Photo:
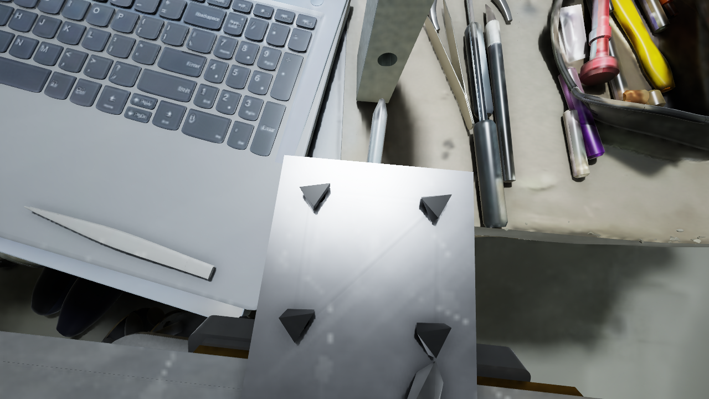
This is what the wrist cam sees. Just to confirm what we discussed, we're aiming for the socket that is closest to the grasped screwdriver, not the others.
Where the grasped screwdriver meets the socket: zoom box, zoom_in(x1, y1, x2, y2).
zoom_in(310, 40, 450, 180)
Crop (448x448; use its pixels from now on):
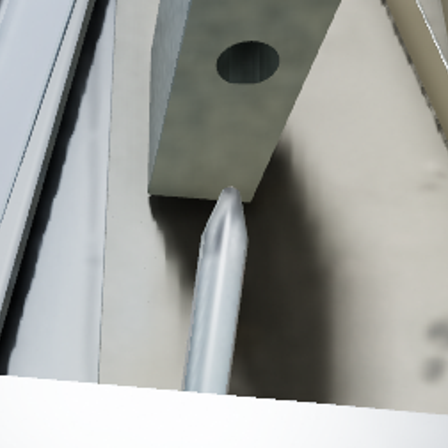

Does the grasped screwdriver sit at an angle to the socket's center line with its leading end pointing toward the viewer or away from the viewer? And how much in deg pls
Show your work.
If it were straight, the grasped screwdriver would be seen about 59° from end-on
It's seen about 65° from end-on
Its back end leans 65 - 59 = 6° away from the viewer, so its leading end points toward the viewer
=> toward, 6°

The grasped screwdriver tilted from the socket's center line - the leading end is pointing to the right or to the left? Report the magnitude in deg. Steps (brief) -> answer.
Leading end at [231, 185]
30 mm back along its center line: [208, 361]
If it were straight, that would be at [231, 356]
The difference has a component of 23.6 px to the left
At about 6.16 px/mm, that's 23.6 / 6.16 = 3.8 mm
Its back end leans asin(3.8 / 30) = 7° that way, so its leading end points to the right
=> right, 7°

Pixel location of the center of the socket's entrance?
[247, 64]

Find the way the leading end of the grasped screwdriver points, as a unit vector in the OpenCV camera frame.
[0.14, -0.99, 0.06]

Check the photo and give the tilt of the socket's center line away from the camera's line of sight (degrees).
52°

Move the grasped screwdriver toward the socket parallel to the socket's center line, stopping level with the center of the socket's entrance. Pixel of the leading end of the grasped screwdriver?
[232, 63]

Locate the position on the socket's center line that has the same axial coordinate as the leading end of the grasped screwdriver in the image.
[247, 186]
